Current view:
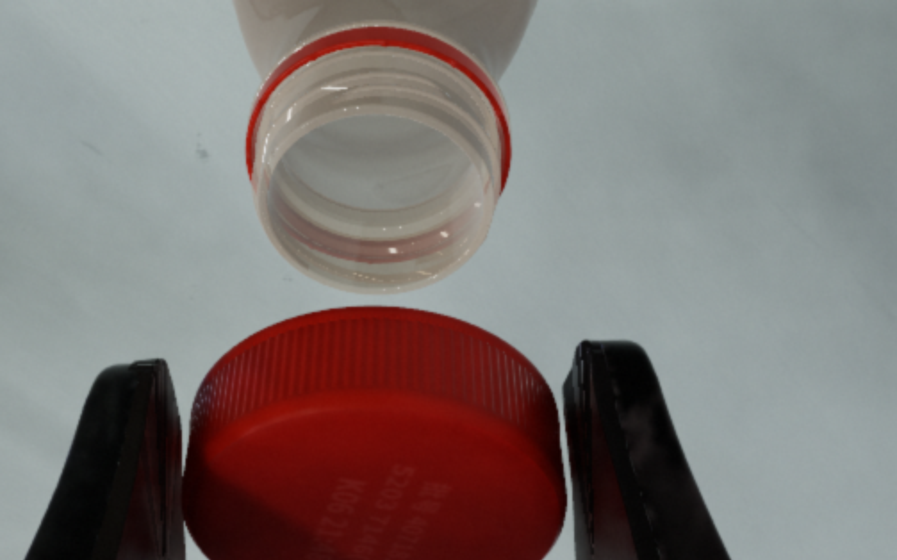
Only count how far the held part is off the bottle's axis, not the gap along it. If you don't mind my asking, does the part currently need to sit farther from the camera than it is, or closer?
farther
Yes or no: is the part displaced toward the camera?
Yes
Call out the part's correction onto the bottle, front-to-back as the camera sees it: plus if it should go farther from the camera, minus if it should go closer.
+5.9 mm
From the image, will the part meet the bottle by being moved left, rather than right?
Yes
